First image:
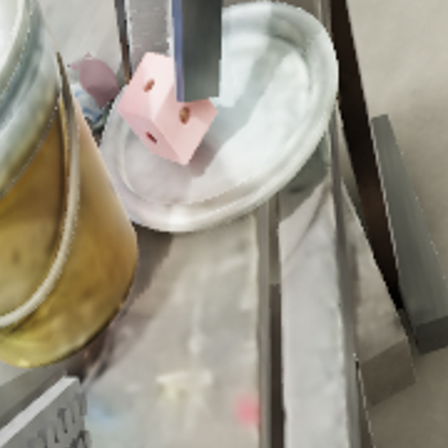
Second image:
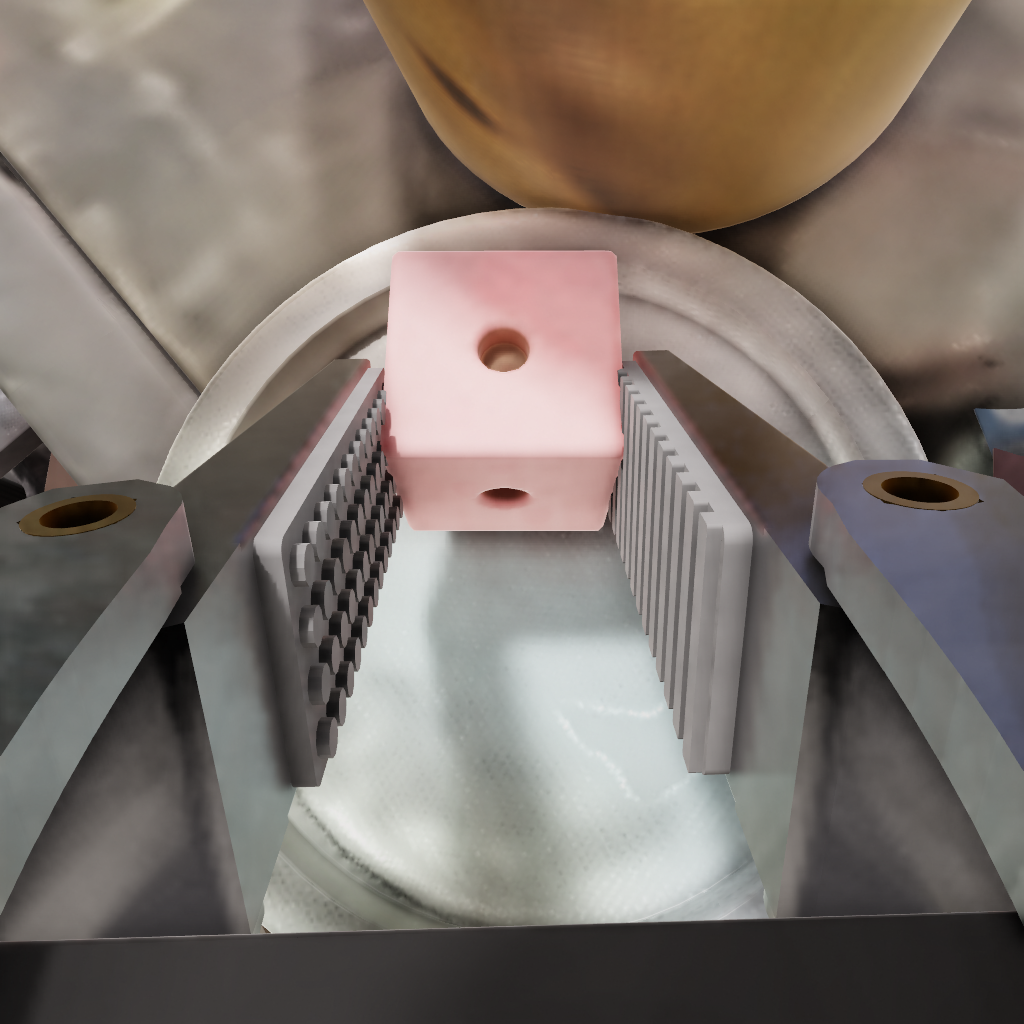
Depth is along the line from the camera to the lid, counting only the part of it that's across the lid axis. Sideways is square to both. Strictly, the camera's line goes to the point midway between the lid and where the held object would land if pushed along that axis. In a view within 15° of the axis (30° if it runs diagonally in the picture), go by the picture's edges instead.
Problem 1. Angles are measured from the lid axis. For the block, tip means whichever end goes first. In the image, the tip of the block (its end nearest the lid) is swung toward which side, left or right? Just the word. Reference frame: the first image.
right
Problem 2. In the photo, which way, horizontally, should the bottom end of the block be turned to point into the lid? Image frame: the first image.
Left
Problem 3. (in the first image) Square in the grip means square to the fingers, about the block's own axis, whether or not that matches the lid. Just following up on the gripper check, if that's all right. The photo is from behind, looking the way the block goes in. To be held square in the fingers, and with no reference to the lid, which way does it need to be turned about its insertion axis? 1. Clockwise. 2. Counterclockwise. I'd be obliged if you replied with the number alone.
2
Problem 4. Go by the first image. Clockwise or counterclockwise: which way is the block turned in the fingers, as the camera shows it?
clockwise
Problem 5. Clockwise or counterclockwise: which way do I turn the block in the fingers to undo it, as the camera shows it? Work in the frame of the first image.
counterclockwise
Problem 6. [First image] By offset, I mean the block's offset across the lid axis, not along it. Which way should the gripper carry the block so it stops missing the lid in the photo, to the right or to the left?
It should carry it to the right.
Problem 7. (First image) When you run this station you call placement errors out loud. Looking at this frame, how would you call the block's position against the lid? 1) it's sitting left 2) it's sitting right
1
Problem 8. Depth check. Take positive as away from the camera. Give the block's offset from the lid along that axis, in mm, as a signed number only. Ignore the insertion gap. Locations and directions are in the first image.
-12.2
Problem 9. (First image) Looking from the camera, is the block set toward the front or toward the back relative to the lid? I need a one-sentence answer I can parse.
It is set toward the front.
